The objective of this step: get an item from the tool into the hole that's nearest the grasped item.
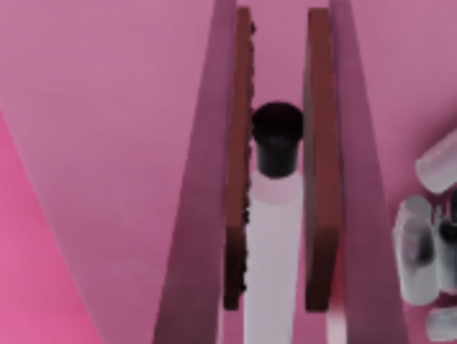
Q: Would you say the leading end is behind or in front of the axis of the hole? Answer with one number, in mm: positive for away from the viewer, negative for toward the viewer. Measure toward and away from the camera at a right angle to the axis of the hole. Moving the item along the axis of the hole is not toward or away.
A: 3
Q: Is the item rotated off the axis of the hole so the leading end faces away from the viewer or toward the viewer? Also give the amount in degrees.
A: 3 degrees away
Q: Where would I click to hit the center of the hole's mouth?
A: (275, 184)
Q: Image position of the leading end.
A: (276, 163)
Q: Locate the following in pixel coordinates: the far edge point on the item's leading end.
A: (277, 147)
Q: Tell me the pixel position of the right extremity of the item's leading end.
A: (298, 163)
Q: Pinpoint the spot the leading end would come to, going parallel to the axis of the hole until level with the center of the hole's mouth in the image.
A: (276, 173)
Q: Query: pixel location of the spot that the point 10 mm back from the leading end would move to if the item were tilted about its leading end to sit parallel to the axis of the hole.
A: (278, 122)
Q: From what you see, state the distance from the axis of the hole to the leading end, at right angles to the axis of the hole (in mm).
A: 3
